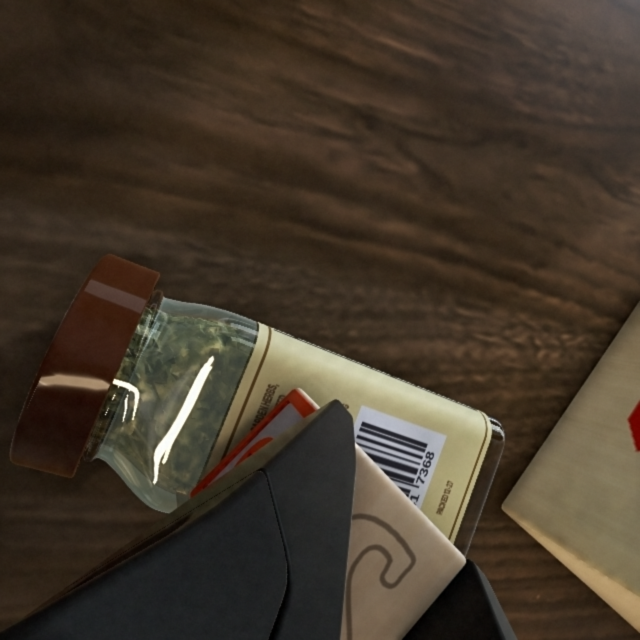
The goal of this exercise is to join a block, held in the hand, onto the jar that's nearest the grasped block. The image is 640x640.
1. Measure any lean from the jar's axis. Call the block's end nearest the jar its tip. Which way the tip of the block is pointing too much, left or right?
It points too much to the right.
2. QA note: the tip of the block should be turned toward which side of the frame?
Left
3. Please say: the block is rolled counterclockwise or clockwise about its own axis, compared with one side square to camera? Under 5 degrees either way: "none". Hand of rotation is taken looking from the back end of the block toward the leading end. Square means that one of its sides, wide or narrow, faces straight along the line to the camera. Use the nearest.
counterclockwise
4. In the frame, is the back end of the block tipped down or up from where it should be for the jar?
down
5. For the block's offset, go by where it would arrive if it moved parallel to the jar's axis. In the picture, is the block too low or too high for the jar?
It's too low in the picture.
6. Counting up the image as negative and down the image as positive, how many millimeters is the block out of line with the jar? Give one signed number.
+5.4 mm
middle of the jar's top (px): (329, 453)
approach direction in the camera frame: [-0.33, -0.05, 0.94]
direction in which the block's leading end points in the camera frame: [-0.29, -0.09, 0.95]
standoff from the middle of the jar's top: 1.8 mm
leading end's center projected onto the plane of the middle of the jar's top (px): (292, 483)
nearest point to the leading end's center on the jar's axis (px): (332, 456)
